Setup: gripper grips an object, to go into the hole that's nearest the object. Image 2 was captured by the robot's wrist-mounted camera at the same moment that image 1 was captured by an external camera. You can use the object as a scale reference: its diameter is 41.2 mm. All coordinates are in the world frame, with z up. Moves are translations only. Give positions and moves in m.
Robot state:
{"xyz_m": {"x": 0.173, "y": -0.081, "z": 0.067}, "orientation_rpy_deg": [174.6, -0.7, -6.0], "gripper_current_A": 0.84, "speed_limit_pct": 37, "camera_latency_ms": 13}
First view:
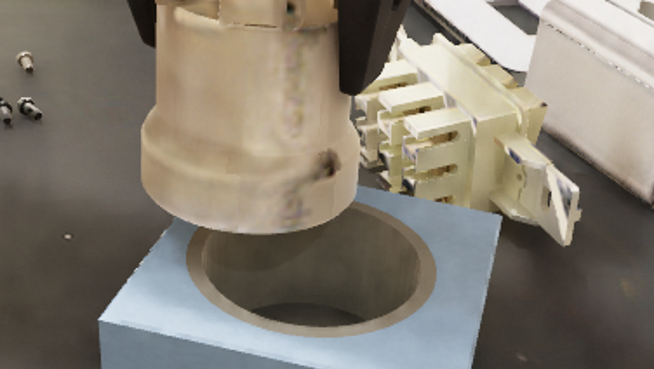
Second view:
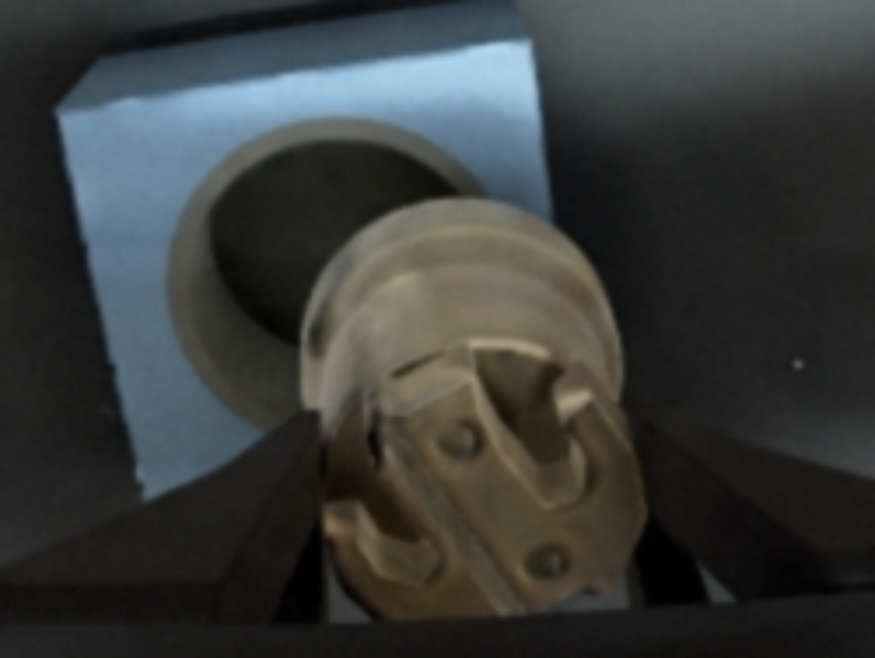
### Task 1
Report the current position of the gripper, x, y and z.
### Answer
{"x": 0.173, "y": -0.081, "z": 0.067}
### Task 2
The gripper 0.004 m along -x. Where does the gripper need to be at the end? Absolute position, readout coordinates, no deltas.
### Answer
{"x": 0.169, "y": -0.081, "z": 0.067}
